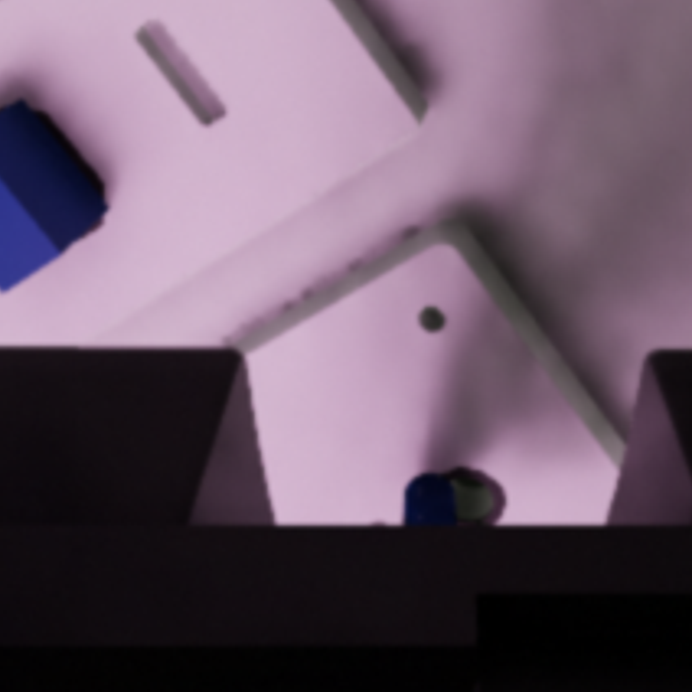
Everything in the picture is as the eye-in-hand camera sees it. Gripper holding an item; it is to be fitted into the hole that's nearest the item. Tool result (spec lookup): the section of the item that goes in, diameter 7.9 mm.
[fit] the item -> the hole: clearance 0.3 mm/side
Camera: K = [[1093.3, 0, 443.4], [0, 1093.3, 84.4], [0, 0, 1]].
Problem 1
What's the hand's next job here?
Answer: Swing the item's tail end 7° left and 12° farther from the camera, pivoting on its leading end. Shift the item 5.8 mm right and 2.6 mm farther from the camera. Then slide it straight in.

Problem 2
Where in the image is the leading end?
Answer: (429, 495)

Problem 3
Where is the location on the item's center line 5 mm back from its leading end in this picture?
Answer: (429, 511)

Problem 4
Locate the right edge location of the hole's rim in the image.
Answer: (493, 506)

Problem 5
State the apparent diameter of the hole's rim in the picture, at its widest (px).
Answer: 55 px

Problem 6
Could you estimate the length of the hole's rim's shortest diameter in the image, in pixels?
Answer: 45 px

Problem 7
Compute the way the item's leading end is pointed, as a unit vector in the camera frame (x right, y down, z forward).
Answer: [-0.02, -0.12, 0.99]

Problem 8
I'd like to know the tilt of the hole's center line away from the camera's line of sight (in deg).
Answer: 39°

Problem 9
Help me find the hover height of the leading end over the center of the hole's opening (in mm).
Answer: 4.0 mm

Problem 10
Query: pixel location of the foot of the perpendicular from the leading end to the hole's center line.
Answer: (463, 517)

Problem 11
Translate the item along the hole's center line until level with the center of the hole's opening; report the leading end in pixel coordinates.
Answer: (433, 478)
